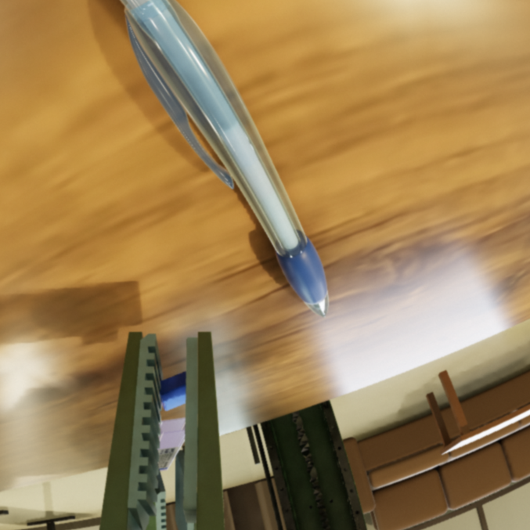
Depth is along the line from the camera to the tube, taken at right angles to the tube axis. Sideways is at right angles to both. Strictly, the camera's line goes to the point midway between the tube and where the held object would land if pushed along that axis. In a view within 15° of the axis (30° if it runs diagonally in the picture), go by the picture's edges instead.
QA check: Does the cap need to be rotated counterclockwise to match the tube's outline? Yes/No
No
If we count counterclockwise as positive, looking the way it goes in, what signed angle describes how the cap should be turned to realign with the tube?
-12.9°
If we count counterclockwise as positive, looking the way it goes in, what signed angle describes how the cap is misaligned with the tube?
12.9°
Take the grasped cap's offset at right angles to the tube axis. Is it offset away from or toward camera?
Away
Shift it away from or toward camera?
Toward
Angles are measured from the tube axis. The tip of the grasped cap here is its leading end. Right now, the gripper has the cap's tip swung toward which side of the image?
Right
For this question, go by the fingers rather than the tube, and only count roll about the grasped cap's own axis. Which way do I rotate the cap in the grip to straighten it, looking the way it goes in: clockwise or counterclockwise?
clockwise
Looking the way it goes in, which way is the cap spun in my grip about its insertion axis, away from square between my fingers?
Counterclockwise
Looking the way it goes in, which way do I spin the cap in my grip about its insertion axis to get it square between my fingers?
Clockwise
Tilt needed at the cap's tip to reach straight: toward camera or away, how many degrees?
Away, 3.7°
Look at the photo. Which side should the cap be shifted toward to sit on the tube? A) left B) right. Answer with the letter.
B
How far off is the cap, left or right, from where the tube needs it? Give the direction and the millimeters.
2.4 mm left
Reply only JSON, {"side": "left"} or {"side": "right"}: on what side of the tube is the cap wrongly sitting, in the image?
{"side": "left"}
